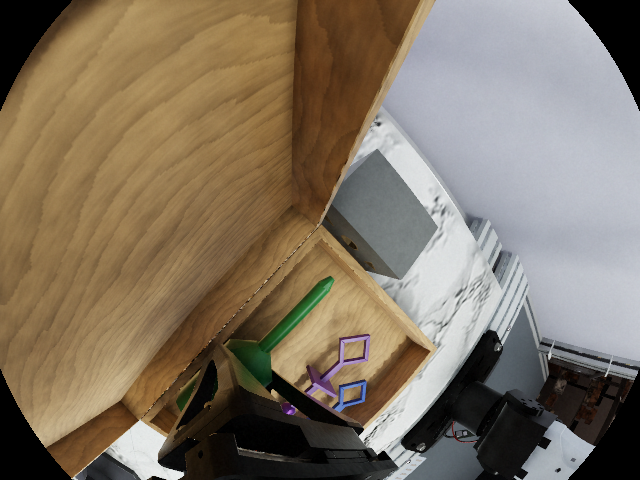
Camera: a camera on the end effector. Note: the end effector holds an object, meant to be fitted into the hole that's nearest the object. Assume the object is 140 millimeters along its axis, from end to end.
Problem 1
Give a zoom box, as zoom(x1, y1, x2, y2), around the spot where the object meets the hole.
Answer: zoom(290, 230, 400, 340)
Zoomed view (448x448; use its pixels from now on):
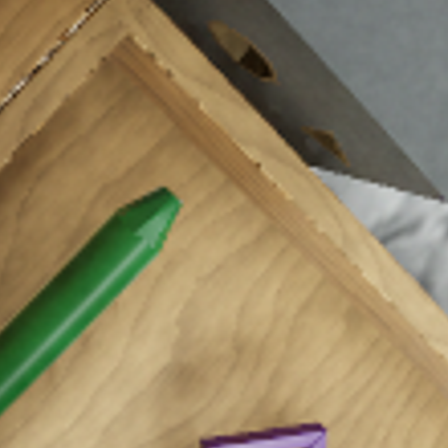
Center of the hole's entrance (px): (242, 52)
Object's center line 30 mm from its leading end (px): (33, 338)
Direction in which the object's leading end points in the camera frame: [0.69, -0.72, 0.11]
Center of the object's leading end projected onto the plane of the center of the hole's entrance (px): (269, 82)
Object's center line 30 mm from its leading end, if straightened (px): (36, 344)

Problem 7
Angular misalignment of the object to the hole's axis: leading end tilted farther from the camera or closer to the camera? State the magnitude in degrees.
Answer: Closer, 5 deg

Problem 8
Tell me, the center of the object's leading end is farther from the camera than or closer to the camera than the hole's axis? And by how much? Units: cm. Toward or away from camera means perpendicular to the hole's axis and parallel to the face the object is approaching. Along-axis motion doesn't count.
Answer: Unclear from this view: somewhere between 0.2 cm closer and 0.8 cm farther. A closer look or another angle would help.
